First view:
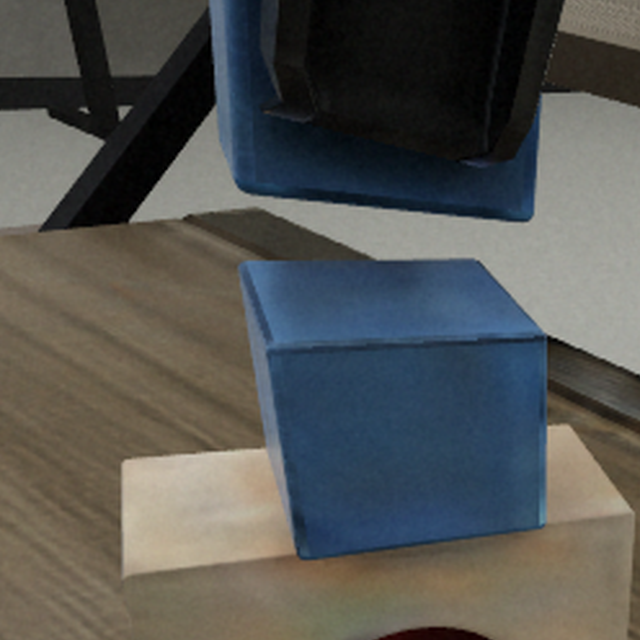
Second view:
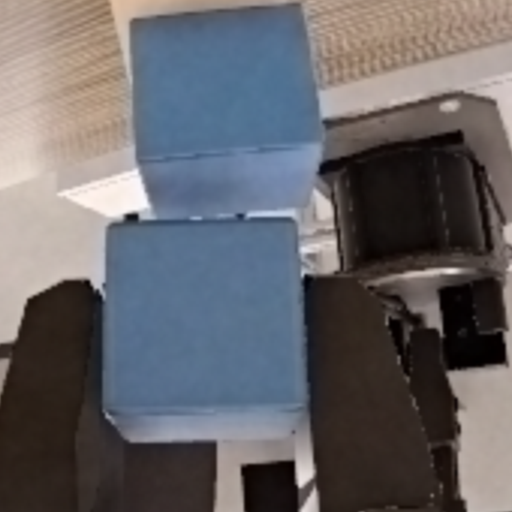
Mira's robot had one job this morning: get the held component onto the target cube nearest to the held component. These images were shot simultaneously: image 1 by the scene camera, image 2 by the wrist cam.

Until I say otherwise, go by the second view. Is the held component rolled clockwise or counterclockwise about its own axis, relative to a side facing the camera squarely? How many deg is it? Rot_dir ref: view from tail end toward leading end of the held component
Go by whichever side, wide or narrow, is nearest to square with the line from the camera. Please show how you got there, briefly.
Across its leading end, its midline runs from [115, 255] to [290, 251]
Square to the camera, that would run from [114, 254] to [290, 251]
So it's rolled about 1° counterclockwise
So: 1° counterclockwise

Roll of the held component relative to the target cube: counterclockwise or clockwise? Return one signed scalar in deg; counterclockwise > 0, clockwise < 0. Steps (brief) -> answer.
Across its leading end, its midline runs from [115, 255] to [290, 251]
Matched to the target cube, that would run from [115, 256] to [290, 250]
So it's rolled about 2° clockwise
So: -2

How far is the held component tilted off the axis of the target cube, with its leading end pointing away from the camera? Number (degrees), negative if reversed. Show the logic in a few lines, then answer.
If it were straight, the held component would be seen about 74° from end-on
It's seen about 69° from end-on
Its tail end leans 74 - 69 = 5° towards the camera, so its leading end points away from the camera
So: 5

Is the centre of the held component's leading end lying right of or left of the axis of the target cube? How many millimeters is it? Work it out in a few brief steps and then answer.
Leading end at [202, 253], target cube at [231, 187]
Gap along the axis ≈ 11.2 mm
Pushed straight on, it lands at [197, 190]
Its miss has a component of 33.8 px left
Scale that way ≈ 5.91 px/mm
Offset = 33.8 / 5.91 = 5.7 mm
So: 5.7 mm left

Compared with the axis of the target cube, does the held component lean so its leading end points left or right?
Right
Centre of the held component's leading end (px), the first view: [373, 186]
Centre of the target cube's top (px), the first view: [388, 295]
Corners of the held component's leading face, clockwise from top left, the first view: [219, 147], [478, 179], [537, 226], [232, 195]
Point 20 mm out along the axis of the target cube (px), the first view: [374, 115]
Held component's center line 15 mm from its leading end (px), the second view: [204, 341]
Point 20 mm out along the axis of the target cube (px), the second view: [241, 302]
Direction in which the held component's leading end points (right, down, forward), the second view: [-0.02, -0.95, 0.30]
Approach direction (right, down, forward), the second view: [-0.08, -0.97, 0.22]
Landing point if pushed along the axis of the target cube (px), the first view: [381, 279]
